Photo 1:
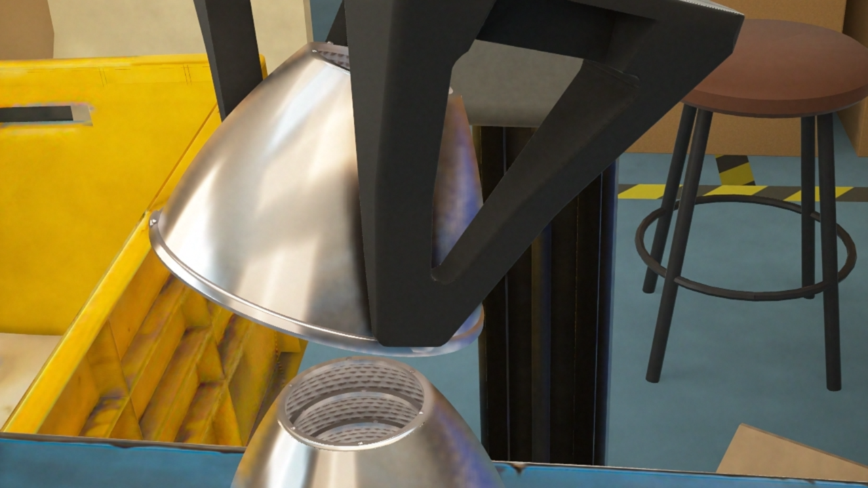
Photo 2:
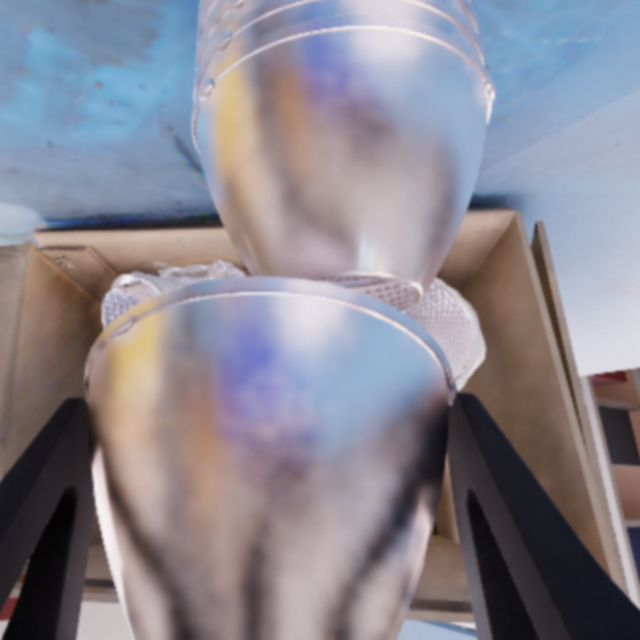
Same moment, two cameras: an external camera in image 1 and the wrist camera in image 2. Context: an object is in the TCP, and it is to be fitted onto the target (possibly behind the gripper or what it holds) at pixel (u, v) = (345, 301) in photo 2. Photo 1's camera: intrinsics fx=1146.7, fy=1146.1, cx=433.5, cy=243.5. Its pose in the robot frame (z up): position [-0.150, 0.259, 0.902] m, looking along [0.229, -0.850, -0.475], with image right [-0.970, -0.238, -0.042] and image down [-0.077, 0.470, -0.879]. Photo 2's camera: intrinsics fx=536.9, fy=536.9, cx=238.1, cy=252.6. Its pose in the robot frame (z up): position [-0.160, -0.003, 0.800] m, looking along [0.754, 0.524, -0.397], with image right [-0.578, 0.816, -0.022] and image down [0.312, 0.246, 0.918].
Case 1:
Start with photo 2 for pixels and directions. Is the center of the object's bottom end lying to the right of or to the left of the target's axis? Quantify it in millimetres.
Left, 17.1 mm

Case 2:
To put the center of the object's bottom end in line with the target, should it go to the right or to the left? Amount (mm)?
Right, 17.1 mm

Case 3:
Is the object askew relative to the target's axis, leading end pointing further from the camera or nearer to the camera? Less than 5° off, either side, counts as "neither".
Further

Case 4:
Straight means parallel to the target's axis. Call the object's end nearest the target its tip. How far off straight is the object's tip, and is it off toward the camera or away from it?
23°, away from the camera

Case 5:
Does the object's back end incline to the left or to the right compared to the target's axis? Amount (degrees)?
Right, 1°

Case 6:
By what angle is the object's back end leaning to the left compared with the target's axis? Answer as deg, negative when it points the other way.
-1

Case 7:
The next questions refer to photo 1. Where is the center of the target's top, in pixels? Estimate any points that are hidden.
(354, 398)

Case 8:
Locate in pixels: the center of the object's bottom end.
(319, 273)

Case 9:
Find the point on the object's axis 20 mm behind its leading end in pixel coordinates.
(347, 185)

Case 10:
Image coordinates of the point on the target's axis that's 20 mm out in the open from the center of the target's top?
(347, 315)

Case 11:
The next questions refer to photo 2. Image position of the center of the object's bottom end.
(265, 399)

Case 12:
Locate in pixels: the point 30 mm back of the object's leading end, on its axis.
(261, 565)

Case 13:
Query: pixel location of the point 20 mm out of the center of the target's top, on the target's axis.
(351, 396)

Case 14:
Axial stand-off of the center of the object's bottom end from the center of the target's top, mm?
20.8 mm

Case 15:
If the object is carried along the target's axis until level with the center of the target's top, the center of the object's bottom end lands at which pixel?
(265, 300)

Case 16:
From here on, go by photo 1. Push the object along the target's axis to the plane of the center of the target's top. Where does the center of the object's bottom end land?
(328, 356)

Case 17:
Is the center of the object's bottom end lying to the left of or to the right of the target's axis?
Left

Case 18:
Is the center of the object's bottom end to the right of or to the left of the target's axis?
Left
